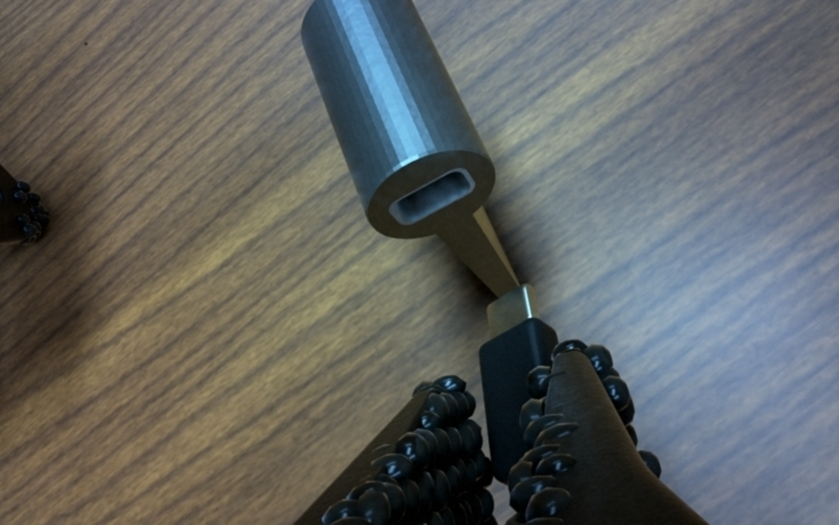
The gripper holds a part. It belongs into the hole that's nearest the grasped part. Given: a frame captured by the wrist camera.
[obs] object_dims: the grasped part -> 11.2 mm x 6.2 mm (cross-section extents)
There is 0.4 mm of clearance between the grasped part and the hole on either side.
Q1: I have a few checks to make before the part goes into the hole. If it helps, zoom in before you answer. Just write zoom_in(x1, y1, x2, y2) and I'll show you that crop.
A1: zoom_in(300, 100, 620, 420)
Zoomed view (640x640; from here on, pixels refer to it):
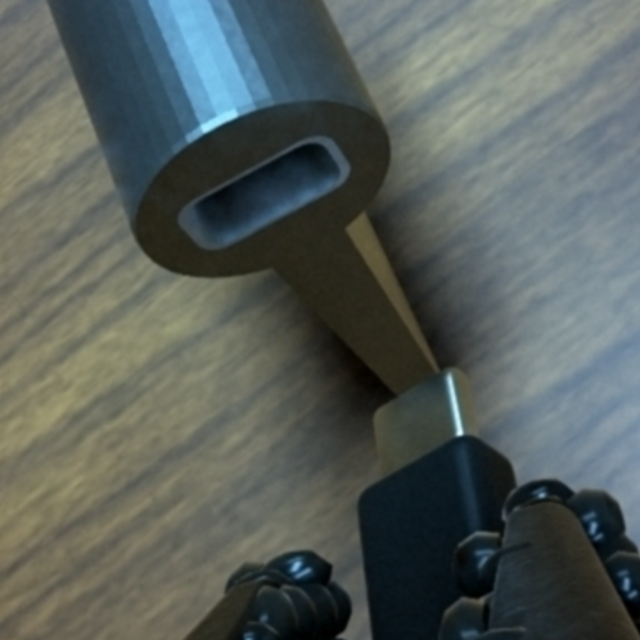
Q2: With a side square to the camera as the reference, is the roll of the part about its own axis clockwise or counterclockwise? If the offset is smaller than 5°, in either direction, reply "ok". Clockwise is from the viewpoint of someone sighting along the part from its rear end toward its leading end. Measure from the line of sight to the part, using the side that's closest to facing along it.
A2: counterclockwise
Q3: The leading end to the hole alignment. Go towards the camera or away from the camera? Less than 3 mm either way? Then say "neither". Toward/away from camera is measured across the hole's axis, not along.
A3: towards
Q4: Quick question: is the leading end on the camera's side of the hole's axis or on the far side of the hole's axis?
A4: far side
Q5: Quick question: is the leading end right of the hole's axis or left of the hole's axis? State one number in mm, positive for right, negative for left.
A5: 5
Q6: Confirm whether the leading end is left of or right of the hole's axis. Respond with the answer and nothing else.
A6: right
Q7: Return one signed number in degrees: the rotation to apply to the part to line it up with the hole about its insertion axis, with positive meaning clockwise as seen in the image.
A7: 18
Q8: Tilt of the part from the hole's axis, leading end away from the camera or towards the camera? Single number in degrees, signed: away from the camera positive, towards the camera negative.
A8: 14
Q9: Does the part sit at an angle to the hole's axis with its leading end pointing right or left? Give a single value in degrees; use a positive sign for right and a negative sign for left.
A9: 12
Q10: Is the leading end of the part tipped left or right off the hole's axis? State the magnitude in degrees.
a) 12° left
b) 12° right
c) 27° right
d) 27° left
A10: b
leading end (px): (418, 390)
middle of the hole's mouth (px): (264, 194)
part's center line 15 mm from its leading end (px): (445, 559)
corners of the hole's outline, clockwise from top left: (179, 211), (318, 135), (347, 178), (214, 250)
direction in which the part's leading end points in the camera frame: [-0.05, -0.74, 0.67]
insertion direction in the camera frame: [-0.32, -0.80, 0.50]
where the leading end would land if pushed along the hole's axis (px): (334, 207)
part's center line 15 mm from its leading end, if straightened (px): (499, 568)
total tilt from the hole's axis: 19°
